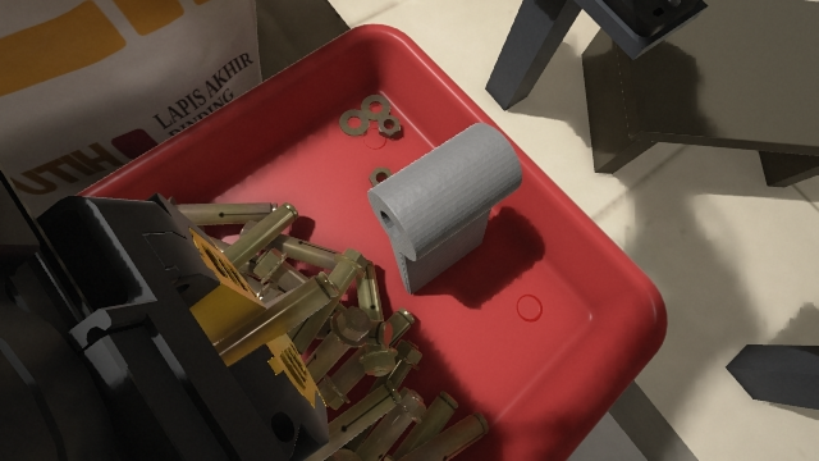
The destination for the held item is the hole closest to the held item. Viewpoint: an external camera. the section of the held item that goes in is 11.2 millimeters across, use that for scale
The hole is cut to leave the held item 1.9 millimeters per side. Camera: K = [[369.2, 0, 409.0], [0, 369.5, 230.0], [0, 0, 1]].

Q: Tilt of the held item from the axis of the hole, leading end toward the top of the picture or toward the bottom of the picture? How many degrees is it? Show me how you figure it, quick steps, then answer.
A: Leading end at (330, 282)
30 mm back along its center line: (261, 332)
If it were straight, that would be at (259, 330)
The difference has a component of 1.9 px toward the bottom of the picture
At about 2.78 px/mm, that's 1.9 / 2.78 = 0.7 mm
Its tail end leans asin(0.7 / 30) = 1° that way, so its leading end points toward the top of the picture
=> up, 1°
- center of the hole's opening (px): (391, 226)
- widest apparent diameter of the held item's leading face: 29 px
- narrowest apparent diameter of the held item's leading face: 1 px
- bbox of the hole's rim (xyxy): [380, 210, 402, 242]
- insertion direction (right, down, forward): [0.80, -0.55, 0.23]
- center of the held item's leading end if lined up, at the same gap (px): (323, 271)
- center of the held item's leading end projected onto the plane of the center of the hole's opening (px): (397, 237)
